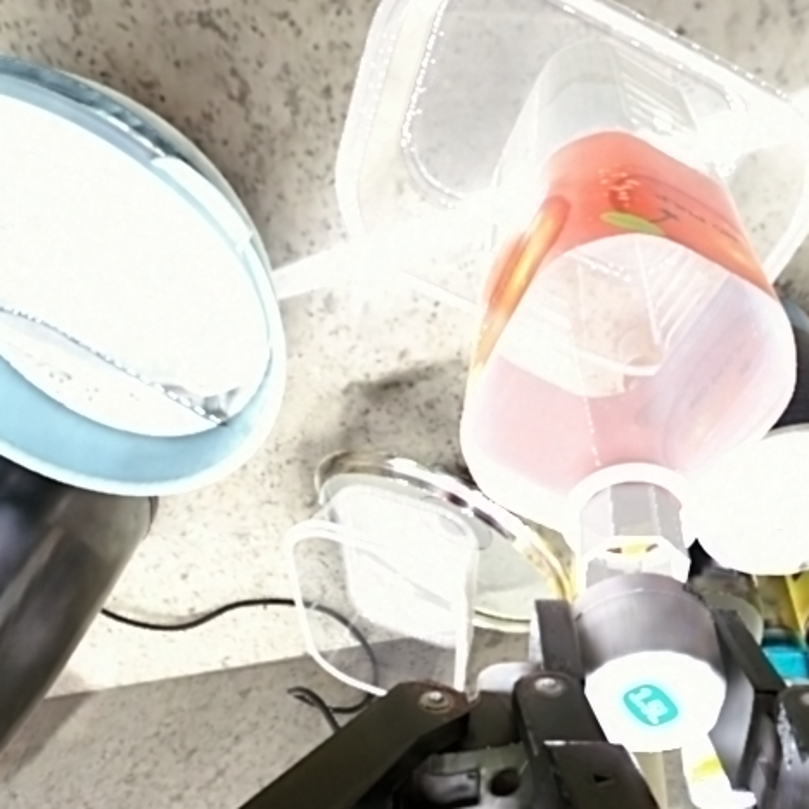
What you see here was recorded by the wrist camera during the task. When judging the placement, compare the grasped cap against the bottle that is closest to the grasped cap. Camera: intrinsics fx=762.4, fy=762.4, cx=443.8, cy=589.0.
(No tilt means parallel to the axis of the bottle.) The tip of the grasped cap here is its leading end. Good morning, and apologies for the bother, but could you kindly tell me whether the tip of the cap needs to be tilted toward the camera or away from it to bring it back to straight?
Toward
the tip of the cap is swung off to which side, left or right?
left
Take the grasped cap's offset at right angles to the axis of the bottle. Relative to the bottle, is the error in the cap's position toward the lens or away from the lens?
Away from the lens
